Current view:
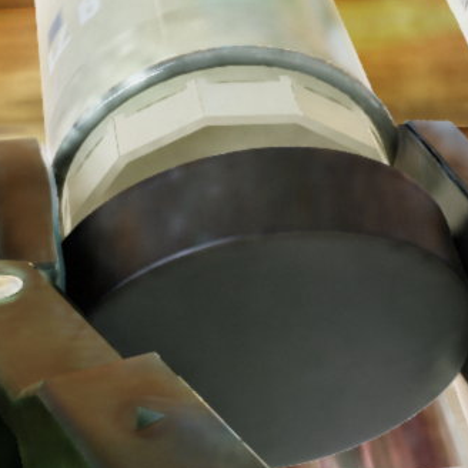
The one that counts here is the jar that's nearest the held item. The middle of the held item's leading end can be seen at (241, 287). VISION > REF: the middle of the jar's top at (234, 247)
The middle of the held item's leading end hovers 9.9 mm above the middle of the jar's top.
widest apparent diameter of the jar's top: 342 px
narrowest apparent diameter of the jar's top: 243 px
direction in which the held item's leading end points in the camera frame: [-0.06, -0.74, 0.67]
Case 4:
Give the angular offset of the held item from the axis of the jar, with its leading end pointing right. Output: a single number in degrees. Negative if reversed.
0
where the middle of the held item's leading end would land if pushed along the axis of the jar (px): (229, 233)
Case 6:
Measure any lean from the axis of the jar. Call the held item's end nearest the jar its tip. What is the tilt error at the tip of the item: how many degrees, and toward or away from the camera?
8° toward the camera
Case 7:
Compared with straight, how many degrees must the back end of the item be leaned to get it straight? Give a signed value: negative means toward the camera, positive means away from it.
-8°
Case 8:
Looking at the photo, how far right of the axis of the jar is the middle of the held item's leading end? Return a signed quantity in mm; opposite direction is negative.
0
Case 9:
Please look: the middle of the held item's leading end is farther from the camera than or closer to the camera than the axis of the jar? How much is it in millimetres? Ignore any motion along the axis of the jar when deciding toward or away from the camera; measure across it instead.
3 mm closer
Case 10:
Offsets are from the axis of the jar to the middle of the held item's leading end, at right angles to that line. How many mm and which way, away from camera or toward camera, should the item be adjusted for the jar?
3 mm away from the camera.
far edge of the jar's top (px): (261, 357)
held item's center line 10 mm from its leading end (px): (258, 355)
